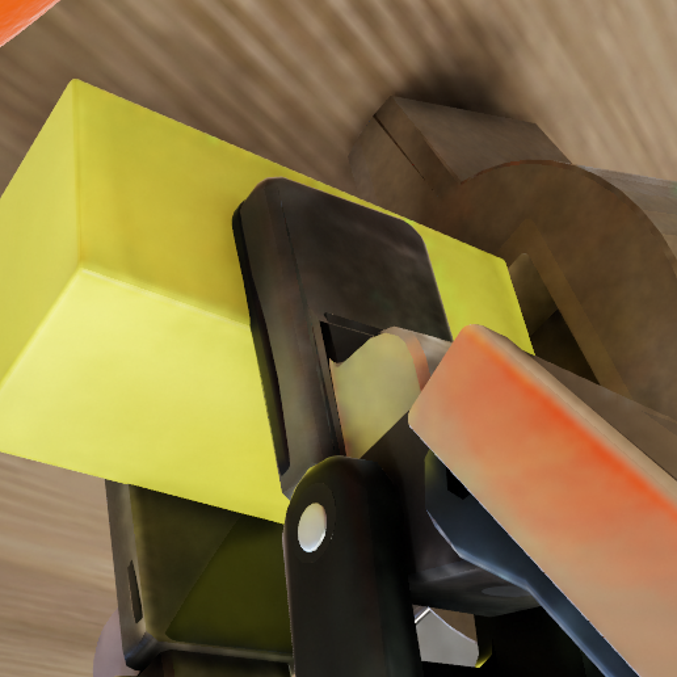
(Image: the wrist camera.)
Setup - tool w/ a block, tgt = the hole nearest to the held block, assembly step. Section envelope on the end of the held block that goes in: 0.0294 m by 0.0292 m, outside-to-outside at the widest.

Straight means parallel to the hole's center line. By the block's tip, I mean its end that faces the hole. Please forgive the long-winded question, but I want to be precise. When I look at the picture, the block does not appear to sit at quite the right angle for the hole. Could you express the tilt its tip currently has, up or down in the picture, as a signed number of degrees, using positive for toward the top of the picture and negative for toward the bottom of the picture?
-15°
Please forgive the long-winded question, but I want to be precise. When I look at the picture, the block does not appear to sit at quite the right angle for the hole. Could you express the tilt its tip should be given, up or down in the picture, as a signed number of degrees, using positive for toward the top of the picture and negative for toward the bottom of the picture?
+15°
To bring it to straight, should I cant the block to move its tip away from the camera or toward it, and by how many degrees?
Tip away from the camera, 5°
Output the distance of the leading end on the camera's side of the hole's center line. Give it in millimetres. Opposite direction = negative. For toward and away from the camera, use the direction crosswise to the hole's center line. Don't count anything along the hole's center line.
0.6
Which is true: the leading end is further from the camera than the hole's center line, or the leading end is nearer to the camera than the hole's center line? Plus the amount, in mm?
0.6 mm nearer
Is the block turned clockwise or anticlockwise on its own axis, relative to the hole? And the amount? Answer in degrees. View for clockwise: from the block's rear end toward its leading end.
1 deg anticlockwise
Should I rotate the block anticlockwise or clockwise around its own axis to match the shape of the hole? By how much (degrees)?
1 deg clockwise
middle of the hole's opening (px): (506, 409)
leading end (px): (459, 408)
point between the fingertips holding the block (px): (254, 314)
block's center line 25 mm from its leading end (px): (296, 354)
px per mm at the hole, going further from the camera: 5.2
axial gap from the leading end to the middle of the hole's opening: 8.9 mm
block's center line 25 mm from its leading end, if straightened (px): (300, 408)
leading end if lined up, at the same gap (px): (456, 409)
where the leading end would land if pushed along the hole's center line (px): (509, 408)
